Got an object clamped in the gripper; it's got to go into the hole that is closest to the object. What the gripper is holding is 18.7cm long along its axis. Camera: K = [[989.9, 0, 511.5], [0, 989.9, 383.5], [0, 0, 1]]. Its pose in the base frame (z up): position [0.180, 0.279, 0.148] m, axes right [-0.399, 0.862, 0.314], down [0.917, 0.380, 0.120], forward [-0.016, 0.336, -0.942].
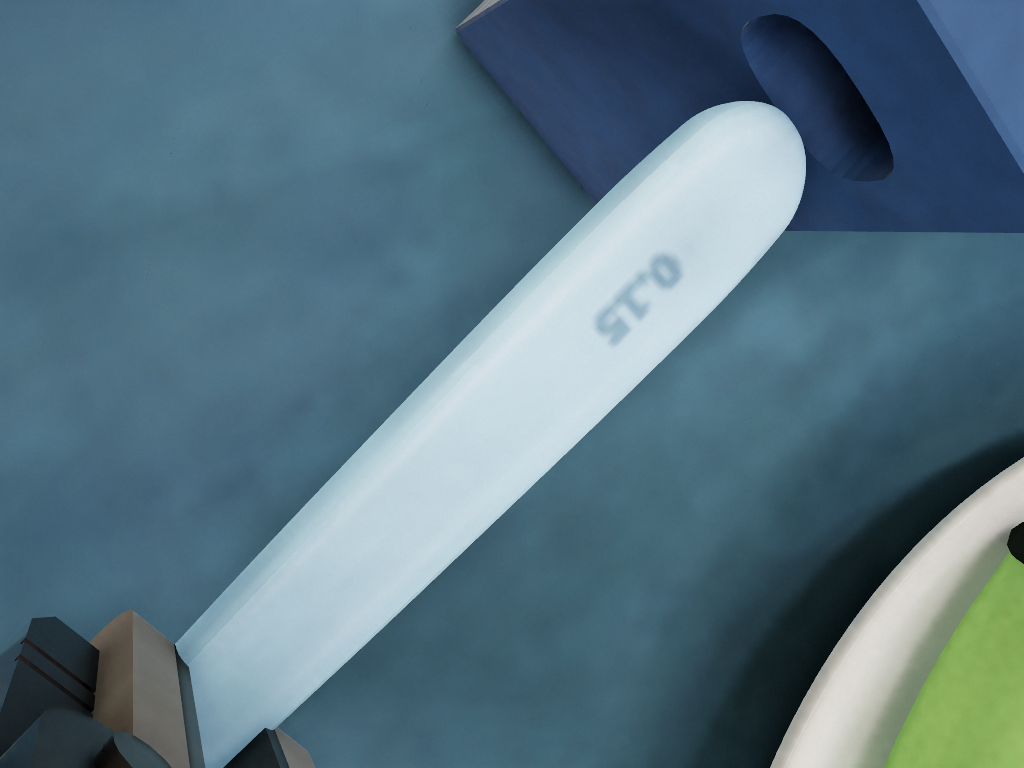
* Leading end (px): [790, 123]
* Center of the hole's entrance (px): [816, 102]
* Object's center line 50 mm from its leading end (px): [414, 478]
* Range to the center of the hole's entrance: 10.1 cm
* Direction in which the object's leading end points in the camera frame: [0.73, -0.69, 0.02]
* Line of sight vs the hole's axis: 59°
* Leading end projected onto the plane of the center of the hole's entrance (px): [800, 113]

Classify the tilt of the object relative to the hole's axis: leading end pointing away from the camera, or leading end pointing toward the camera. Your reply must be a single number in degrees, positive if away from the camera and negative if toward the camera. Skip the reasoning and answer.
-7

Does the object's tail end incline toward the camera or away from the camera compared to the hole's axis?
Away

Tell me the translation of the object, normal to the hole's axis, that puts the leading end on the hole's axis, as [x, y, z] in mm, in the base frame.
[-0.3, -0.7, 3.3]

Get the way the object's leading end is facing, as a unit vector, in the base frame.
[-0.92, 0.37, 0.13]

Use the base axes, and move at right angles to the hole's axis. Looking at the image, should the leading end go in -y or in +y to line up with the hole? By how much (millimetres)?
-y, 0.7 mm

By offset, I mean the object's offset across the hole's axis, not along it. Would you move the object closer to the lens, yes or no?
Yes

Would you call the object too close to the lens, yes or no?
No

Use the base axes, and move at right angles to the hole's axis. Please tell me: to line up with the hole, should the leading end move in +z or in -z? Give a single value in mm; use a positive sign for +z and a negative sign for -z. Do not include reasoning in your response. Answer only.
3.3

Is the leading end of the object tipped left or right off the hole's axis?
Right

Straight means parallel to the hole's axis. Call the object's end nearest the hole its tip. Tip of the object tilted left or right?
Right

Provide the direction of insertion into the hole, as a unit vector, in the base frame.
[-0.93, 0.36, 0.00]
